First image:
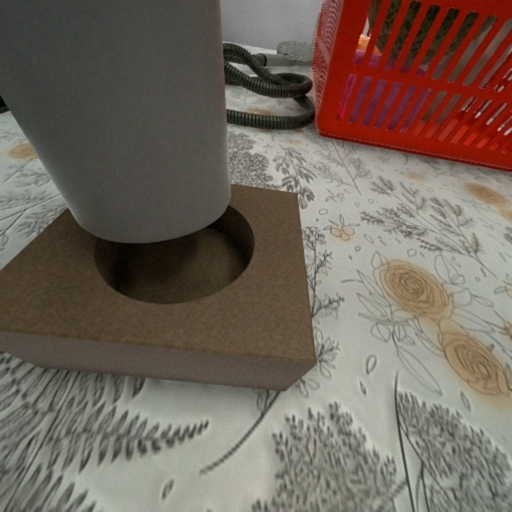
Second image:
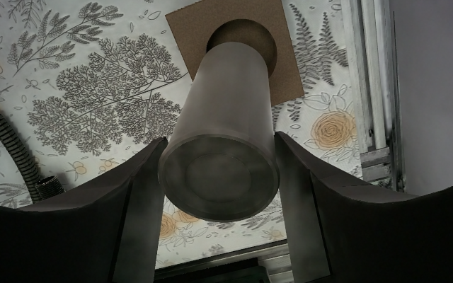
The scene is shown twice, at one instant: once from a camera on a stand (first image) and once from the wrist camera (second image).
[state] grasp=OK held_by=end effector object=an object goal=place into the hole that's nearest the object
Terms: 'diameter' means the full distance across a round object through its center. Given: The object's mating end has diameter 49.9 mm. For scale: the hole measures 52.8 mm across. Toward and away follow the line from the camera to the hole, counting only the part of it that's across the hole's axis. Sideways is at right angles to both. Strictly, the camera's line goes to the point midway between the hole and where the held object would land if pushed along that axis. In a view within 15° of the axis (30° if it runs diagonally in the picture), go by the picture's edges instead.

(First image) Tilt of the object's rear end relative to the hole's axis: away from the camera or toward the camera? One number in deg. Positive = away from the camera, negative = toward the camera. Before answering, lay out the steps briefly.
If it were straight, the object would be seen about 55° from end-on
It's seen about 64° from end-on
Its rear end leans 64 - 55 = 9° away from the camera, so its leading end points toward the camera
So: 9

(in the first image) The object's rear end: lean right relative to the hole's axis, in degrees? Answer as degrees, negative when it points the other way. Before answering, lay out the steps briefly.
Leading end at [161, 202]
30 mm back along its center line: [131, 99]
If it were straight, that would be at [136, 103]
The difference has a component of 5.0 px left
At about 4.23 px/mm, that's 5.0 / 4.23 = 1.2 mm
Its rear end leans asin(1.2 / 30) = 2° that way, so its leading end points right
So: -2

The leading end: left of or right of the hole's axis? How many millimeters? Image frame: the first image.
left, 4.0 mm

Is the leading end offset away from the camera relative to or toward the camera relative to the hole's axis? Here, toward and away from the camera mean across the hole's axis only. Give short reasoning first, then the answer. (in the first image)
The first image: leading end at [161, 202], hole at [180, 237]
The second image: leading end at [233, 75], hole at [241, 57]
Let g be the gap along the axis, d the offset away from the first image's camera, and s the offset to the right in the first image
s ≈ -4.0 mm
In the first image it looks 13.3 mm out along the axis: 0.72 g + 0.69 d + 0.02 s = 13.3
In the second image it looks -8.7 mm across the axis (right is positive): -0.87 d - 0.5 s = -8.7
Solving: g = 6.8 mm, d = 12.3 mm
So: away
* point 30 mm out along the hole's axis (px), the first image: [164, 151]
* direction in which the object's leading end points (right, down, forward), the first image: [-0.02, 0.75, 0.66]
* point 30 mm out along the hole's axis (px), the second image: [243, 67]
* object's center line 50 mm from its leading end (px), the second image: [228, 109]
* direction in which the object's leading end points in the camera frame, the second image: [0.08, -0.58, 0.81]
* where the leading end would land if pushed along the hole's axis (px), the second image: [232, 73]
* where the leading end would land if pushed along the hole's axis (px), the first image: [164, 217]
